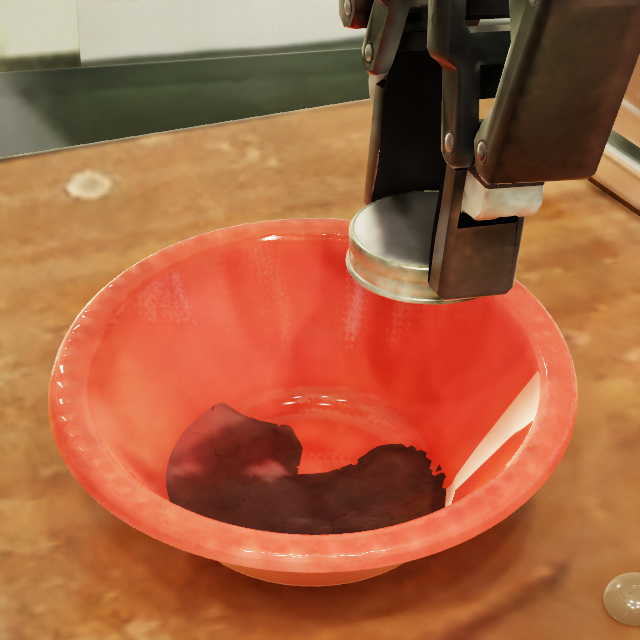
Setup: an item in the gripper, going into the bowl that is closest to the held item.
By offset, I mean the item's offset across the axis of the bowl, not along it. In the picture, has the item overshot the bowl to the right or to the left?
It has overshot to the right.
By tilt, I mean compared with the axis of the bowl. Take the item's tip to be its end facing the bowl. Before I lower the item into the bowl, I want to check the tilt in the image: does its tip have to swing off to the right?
No
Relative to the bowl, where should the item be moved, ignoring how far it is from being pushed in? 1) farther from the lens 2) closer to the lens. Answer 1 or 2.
1
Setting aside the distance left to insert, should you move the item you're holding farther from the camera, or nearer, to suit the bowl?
Farther
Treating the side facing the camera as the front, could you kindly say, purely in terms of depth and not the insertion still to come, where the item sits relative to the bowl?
In front of it
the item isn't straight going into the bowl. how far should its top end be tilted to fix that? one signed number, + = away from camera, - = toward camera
-9°
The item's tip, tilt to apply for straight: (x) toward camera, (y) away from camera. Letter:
y
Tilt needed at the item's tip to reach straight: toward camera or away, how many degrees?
Away, 9°
